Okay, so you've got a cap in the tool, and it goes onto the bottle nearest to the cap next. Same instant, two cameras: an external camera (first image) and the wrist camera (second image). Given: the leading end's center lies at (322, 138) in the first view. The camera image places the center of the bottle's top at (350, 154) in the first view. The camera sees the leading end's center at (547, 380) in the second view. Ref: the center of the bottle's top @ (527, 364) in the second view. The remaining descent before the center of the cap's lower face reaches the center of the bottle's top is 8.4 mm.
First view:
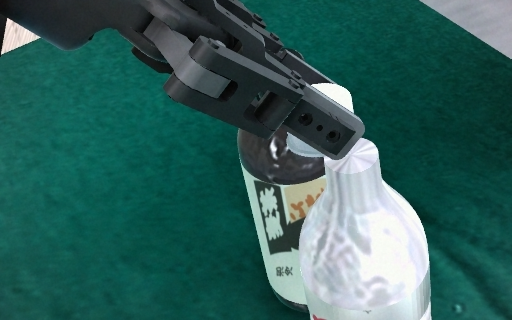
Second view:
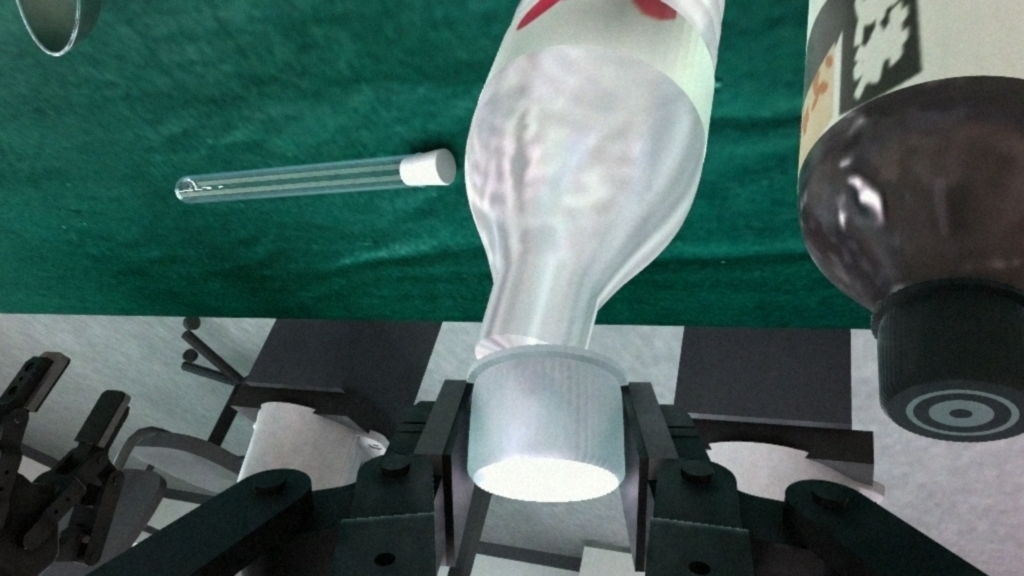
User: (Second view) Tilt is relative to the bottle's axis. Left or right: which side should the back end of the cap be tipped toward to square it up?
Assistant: Left
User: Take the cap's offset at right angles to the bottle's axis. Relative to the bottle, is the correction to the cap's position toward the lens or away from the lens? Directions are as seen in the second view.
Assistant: Away from the lens
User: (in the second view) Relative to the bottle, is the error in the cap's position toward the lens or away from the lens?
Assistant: Toward the lens
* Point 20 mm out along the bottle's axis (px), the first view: (347, 122)
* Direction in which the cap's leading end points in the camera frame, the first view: [0.16, 0.86, 0.49]
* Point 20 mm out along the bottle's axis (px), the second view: (506, 442)
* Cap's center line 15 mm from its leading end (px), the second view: (546, 448)
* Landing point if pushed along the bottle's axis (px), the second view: (555, 347)
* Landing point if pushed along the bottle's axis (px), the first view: (324, 151)
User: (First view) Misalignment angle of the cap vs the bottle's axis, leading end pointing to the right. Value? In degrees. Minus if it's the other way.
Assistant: +1
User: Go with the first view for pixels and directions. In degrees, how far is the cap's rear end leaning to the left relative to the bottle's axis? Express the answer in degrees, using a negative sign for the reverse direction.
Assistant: +1
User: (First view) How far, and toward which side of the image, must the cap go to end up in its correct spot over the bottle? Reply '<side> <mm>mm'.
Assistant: right 12.3mm
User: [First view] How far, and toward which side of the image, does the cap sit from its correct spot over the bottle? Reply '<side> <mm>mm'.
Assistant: left 12.3mm
